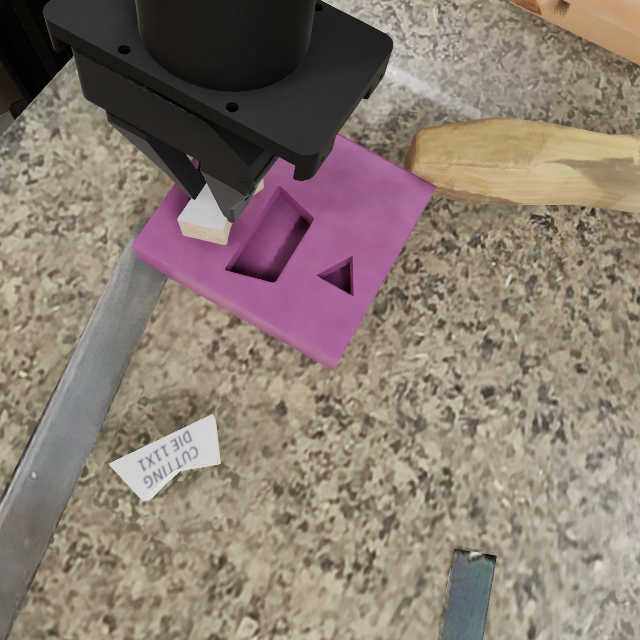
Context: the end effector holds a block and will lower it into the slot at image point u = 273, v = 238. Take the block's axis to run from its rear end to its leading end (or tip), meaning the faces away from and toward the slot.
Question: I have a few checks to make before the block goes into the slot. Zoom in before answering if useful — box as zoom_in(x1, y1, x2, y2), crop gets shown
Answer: zoom_in(80, 40, 370, 330)
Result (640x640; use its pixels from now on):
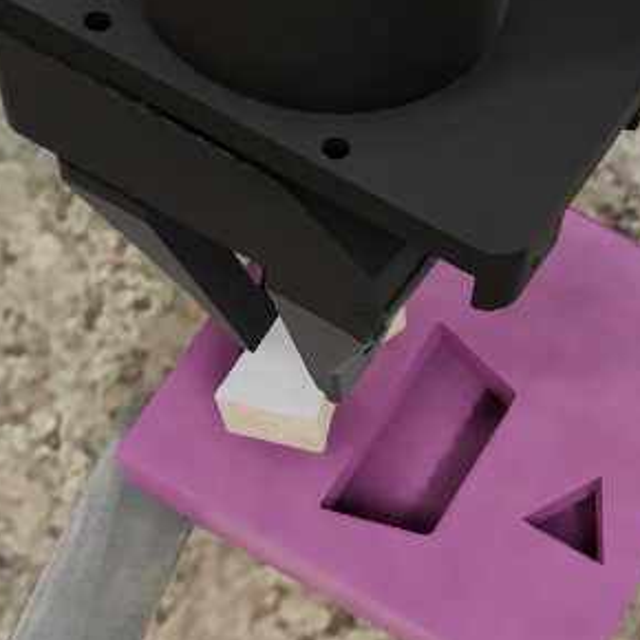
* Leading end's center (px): (325, 365)
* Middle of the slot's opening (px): (427, 437)
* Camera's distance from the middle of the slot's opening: 31.8 cm
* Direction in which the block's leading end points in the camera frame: [-0.06, 0.27, 0.96]
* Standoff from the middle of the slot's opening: 1.0 mm
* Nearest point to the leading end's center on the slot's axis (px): (427, 436)
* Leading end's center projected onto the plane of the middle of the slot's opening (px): (325, 367)
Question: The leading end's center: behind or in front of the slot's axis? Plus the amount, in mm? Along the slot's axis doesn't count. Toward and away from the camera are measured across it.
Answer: Behind, 18.1 mm
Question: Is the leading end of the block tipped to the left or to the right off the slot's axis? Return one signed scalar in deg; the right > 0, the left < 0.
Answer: 0.4
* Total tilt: 1.0°
